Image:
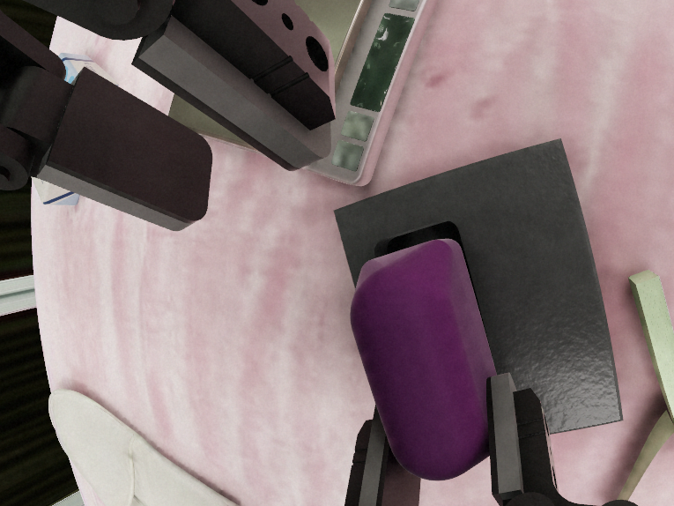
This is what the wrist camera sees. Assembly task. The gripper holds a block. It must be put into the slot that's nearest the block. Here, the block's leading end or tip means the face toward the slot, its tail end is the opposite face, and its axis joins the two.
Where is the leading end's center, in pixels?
(444, 344)
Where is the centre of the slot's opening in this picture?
(438, 326)
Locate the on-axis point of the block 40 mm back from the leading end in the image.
(409, 388)
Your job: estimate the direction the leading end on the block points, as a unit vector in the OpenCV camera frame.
[0.22, -0.15, 0.96]
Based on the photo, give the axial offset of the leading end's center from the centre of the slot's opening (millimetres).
8 mm
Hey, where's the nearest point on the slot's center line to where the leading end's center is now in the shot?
(431, 332)
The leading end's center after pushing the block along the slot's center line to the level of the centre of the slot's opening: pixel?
(450, 337)
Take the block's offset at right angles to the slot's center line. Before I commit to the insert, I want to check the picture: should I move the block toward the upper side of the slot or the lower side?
Move it toward the upper side in the picture.
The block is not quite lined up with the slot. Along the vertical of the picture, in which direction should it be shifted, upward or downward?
Upward
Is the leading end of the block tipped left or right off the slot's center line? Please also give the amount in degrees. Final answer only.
Left, 3°
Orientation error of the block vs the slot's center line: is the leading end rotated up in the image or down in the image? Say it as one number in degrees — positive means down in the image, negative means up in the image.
2
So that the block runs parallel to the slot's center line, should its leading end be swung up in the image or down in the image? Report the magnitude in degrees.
Up, 2°
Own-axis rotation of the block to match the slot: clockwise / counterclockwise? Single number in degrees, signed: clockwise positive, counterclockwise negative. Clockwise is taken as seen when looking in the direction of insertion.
1
